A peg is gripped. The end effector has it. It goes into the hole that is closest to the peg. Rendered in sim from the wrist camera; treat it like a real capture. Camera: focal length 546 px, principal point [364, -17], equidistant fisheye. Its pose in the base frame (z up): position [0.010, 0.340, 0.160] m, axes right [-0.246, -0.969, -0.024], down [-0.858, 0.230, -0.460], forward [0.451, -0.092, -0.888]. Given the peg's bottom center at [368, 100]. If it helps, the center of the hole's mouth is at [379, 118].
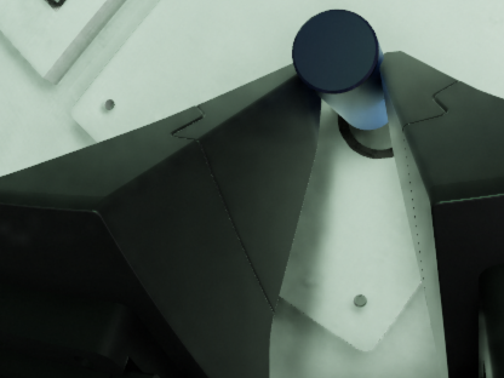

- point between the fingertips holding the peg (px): [358, 70]
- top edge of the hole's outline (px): [379, 88]
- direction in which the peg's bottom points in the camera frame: [0.13, 0.39, 0.91]
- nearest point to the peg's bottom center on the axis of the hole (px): [379, 115]
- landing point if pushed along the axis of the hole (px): [368, 104]
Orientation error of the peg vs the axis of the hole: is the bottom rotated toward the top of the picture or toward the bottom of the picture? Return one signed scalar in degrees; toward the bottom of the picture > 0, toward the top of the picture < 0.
-4
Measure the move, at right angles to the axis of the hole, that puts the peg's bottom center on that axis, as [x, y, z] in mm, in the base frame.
[-4.7, -1.9, 0.0]
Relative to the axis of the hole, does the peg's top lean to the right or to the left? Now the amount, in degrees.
left, 6 degrees
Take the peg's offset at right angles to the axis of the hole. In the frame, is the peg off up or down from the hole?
up
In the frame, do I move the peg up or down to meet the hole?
down
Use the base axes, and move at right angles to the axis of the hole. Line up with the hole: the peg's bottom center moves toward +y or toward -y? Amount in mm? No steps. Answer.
-y, 1.9 mm
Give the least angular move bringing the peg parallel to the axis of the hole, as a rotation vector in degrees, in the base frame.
[7, 3, 0]
